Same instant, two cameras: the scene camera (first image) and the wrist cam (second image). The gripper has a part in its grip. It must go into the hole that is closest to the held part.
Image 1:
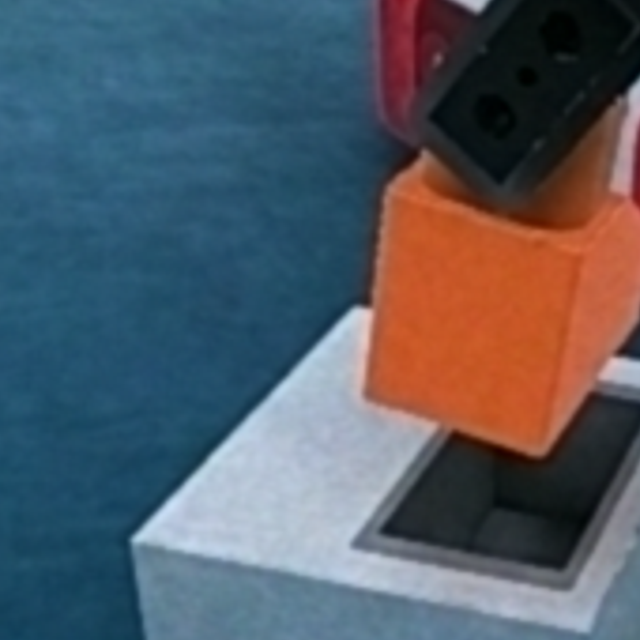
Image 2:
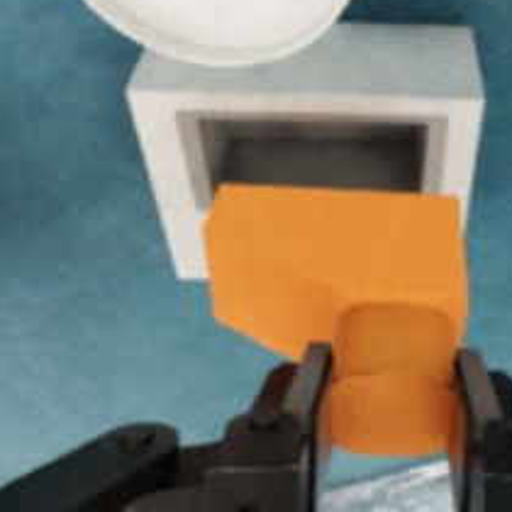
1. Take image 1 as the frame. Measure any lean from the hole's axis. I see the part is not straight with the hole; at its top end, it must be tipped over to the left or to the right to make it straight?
It must be tipped to the left.

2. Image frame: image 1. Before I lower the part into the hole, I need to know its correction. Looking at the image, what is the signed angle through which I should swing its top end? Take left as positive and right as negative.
8°

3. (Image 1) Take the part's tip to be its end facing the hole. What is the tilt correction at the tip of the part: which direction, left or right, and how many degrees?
Right, 8°

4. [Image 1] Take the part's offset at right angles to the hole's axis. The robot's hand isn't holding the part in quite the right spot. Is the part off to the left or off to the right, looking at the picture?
It's off to the left.

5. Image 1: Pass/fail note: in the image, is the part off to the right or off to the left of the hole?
Off to the left

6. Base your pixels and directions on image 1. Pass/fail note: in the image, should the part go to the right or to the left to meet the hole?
To the right

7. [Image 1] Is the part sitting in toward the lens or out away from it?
in

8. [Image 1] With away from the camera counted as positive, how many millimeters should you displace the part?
8.1 mm

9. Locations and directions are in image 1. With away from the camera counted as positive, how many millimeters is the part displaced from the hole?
-8.1 mm
